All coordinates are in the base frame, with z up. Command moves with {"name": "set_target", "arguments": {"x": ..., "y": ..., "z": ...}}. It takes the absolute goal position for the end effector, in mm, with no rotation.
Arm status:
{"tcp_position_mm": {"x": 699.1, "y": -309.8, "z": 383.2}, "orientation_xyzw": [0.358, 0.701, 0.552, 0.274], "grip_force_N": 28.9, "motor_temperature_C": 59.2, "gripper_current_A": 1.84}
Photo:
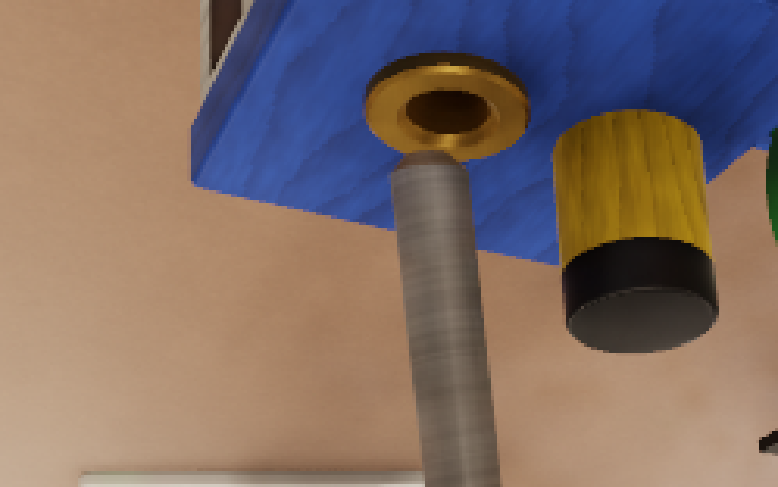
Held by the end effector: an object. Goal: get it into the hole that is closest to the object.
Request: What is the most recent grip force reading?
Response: 28.9 N
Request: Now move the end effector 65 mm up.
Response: {"name": "set_target", "arguments": {"x": 699.1, "y": -309.8, "z": 448.2}}
